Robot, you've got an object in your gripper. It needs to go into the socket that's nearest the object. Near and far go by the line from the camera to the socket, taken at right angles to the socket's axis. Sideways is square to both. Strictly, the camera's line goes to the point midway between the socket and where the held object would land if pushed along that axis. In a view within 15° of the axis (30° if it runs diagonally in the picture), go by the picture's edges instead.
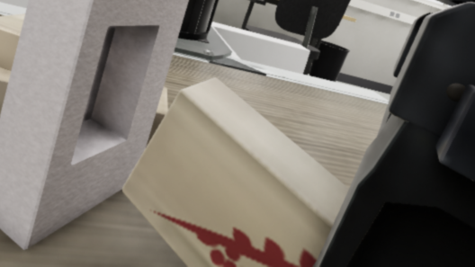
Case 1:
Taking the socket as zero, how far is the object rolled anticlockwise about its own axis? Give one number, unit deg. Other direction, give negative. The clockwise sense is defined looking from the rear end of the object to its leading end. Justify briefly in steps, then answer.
Across its leading end, its midline runs from (141, 176) to (198, 81)
Matched to the socket, that would run from (139, 178) to (200, 80)
So it's rolled about 3° anticlockwise
Answer: 3
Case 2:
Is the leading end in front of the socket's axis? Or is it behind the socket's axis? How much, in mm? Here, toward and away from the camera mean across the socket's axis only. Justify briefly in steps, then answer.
Leading end at (168, 131), socket at (118, 89)
Gap along the axis ≈ 18.3 mm
Pushed straight in, it lands at (109, 98)
Its miss has a component of 3.4 px toward the viewer
Scale that way ≈ 2.22 px/mm
Offset = 3.4 / 2.22 = 1.5 mm
Answer: In front, 1.5 mm
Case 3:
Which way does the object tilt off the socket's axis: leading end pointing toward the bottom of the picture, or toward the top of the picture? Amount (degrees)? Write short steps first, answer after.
Leading end at (168, 131)
30 mm back along its center line: (274, 235)
If it were straight, that would be at (293, 199)
The difference has a component of 42.4 px toward the bottom of the picture
At about 5.62 px/mm, that's 42.4 / 5.62 = 7.5 mm
Its rear end leans asin(7.5 / 30) = 14° that way, so its leading end points toward the top of the picture
Answer: Up, 14°
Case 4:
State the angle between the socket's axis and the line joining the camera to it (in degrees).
57°
